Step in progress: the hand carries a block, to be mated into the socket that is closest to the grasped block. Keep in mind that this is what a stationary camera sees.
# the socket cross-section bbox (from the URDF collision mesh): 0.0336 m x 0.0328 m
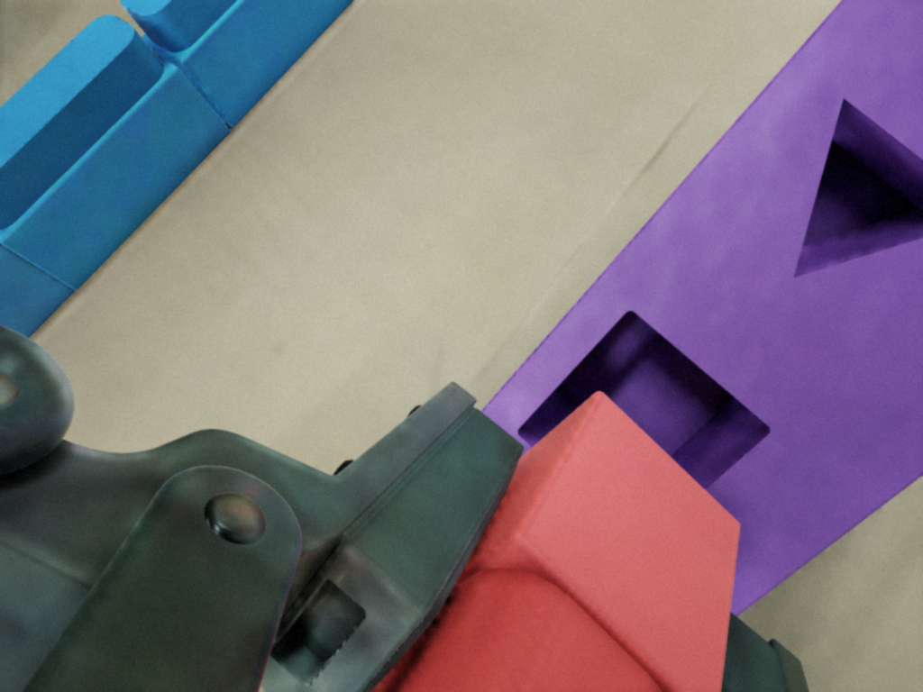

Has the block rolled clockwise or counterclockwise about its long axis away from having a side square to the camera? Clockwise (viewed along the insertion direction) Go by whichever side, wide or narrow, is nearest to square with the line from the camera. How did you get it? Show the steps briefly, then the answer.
Across its leading end, its midline runs from [538, 441] to [669, 569]
Square to the camera, that would run from [521, 466] to [692, 546]
So it's rolled about 25° clockwise
Answer: Clockwise
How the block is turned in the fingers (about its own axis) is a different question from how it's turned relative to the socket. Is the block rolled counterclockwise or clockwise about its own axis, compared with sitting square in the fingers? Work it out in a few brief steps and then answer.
Across its leading end, its midline runs from [538, 441] to [669, 569]
Square in the fingers, that would run from [532, 447] to [677, 564]
So it's rolled about 7° clockwise
Answer: Clockwise
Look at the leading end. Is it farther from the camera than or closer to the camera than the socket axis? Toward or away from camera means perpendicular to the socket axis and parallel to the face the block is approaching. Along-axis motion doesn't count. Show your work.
Leading end at [603, 505], socket at [636, 431]
Gap along the axis ≈ 14.8 mm
Pushed straight in, it lands at [612, 471]
Its miss has a component of 44.6 px farther from the camera
Scale that way ≈ 4.88 px/mm
Offset = 44.6 / 4.88 = 9.1 mm
Answer: Farther
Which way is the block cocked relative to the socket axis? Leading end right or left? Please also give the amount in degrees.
5° right
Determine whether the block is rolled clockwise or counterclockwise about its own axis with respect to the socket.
Clockwise
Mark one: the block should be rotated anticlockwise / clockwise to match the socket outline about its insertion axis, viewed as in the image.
anticlockwise
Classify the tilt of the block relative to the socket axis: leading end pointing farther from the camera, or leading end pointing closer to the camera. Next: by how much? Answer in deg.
10° closer
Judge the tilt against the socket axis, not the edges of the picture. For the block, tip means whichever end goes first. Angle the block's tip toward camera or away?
away
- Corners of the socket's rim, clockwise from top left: [629, 308], [773, 430], [642, 545], [515, 432]
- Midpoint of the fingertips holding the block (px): [580, 554]
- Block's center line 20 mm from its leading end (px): [571, 581]
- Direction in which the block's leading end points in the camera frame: [0.42, -0.36, 0.83]
